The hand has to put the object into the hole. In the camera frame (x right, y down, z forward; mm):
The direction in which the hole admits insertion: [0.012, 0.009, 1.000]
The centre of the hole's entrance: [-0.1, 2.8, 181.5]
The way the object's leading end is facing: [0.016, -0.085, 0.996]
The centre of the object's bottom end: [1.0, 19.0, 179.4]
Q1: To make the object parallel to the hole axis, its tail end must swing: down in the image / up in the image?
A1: up

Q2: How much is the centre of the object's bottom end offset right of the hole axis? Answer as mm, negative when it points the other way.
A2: 1.2

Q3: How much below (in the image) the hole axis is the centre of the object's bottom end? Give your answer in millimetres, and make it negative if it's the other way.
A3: 16.2
